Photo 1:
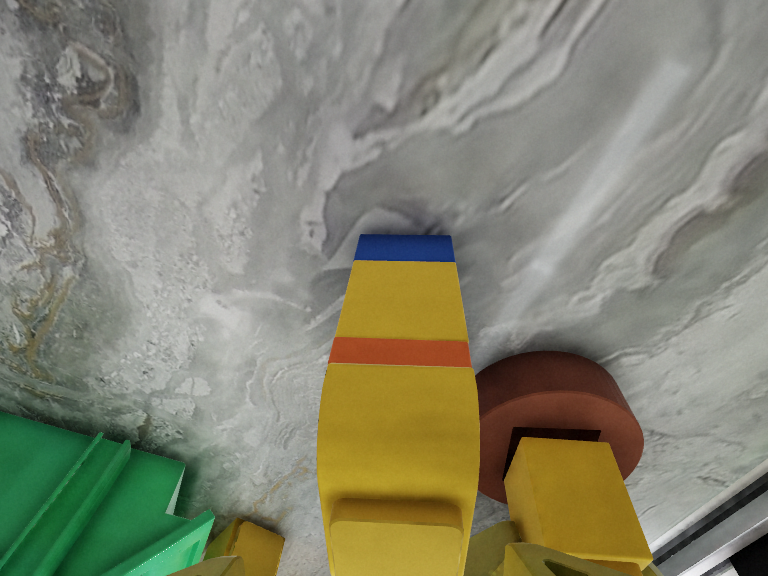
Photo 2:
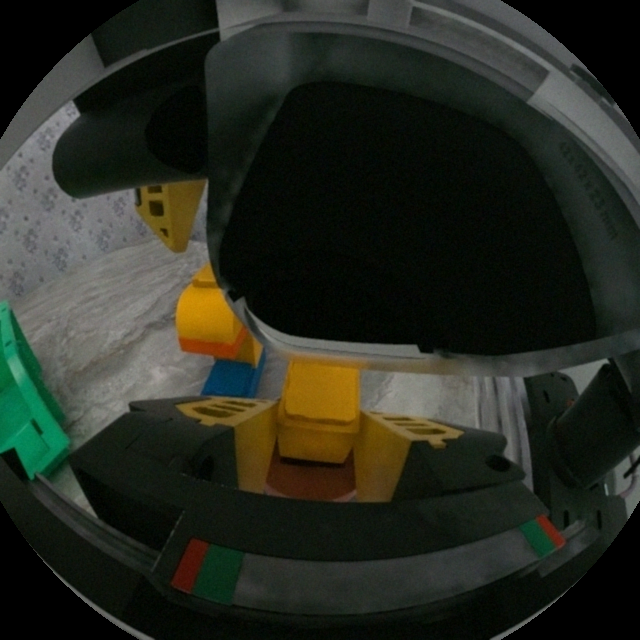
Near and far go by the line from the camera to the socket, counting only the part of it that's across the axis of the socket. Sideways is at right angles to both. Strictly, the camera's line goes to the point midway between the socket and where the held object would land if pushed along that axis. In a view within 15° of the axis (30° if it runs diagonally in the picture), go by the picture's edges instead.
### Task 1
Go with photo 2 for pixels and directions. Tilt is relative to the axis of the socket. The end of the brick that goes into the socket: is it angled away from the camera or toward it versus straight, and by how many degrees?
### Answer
Away from the camera, 7°

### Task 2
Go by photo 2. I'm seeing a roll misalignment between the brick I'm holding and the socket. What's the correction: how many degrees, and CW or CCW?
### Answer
3° CCW

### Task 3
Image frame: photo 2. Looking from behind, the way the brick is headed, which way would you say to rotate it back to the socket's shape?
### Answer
Counterclockwise.

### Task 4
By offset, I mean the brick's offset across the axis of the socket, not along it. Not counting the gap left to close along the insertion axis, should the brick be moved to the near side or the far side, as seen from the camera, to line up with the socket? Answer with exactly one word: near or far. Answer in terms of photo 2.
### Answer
near

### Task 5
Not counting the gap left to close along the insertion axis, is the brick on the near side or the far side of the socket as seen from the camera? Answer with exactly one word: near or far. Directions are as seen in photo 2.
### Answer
far

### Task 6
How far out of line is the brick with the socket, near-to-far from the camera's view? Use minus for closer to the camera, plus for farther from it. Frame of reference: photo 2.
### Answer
+2.0 mm
